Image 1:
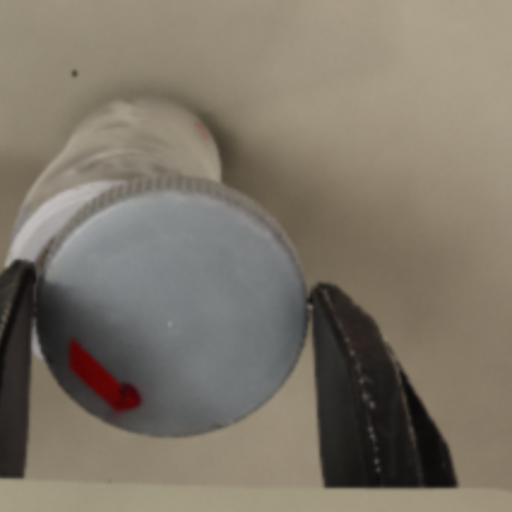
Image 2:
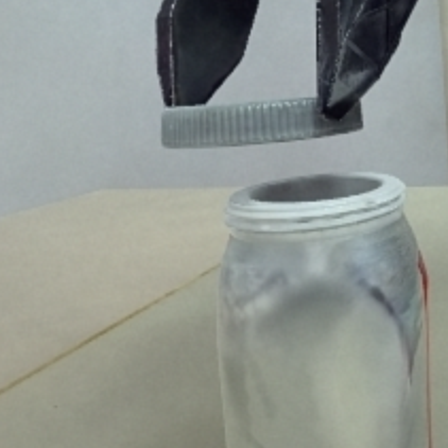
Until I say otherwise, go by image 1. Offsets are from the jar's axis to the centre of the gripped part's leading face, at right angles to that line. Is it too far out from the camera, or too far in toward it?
Too far in toward the camera, 5.5 mm.
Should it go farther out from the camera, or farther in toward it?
Farther out from the camera, 5.5 mm.
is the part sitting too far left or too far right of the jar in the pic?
too far right
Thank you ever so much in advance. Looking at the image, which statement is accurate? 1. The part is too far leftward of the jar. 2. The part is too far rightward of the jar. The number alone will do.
2
